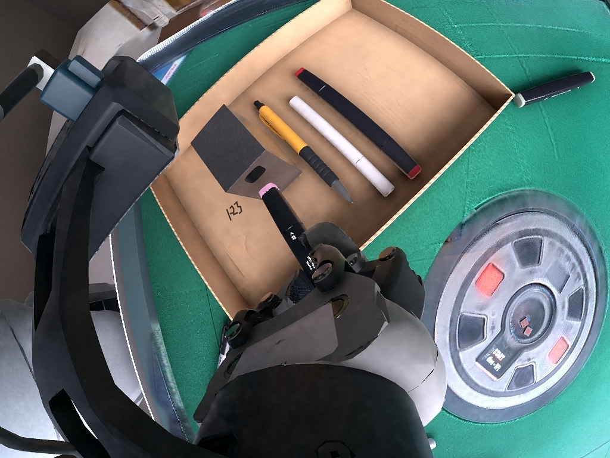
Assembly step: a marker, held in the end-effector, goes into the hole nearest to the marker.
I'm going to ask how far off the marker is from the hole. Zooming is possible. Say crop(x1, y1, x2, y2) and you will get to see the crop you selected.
crop(230, 140, 330, 240)
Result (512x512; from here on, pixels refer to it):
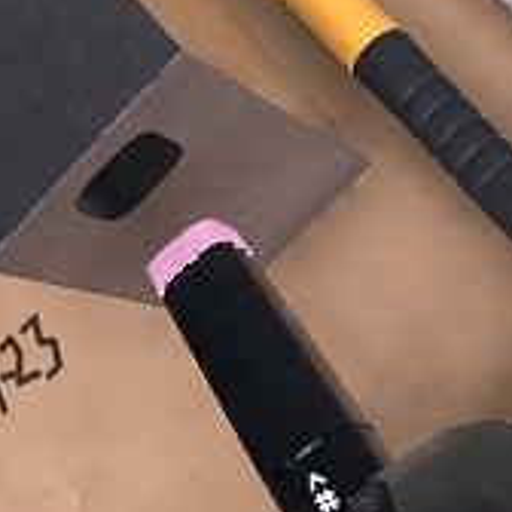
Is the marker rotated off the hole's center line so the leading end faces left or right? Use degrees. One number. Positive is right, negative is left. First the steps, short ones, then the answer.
Leading end at (190, 248)
30 mm back along its center line: (296, 418)
If it were straight, that would be at (320, 406)
The difference has a component of 26.0 px left
At about 7.46 px/mm, that's 26.0 / 7.46 = 3.5 mm
Its tail end leans asin(3.5 / 30) = 7° that way, so its leading end points right
=> 7
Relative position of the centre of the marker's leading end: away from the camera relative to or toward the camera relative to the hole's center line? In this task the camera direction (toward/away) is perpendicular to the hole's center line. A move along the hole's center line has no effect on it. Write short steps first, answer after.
Leading end at (190, 248), hole at (129, 177)
Gap along the axis ≈ 11.4 mm
Pushed straight in, it lands at (144, 192)
Its miss has a component of 20.9 px away from the camera
Scale that way ≈ 3.16 px/mm
Offset = 20.9 / 3.16 = 6.6 mm
=> away
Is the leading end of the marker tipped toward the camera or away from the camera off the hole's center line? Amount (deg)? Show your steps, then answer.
Leading end at (190, 248)
30 mm back along its center line: (296, 418)
If it were straight, that would be at (320, 406)
The difference has a component of 4.2 px toward the camera
At about 1.95 px/mm, that's 4.2 / 1.95 = 2.2 mm
Its tail end leans asin(2.2 / 30) = 4° that way, so its leading end points away from the camera
=> 4 degrees away
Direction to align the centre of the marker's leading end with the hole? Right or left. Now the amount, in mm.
0.3 mm left
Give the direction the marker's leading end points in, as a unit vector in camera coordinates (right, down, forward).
[-0.52, -0.81, 0.27]
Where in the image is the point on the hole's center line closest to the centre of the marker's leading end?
(176, 234)
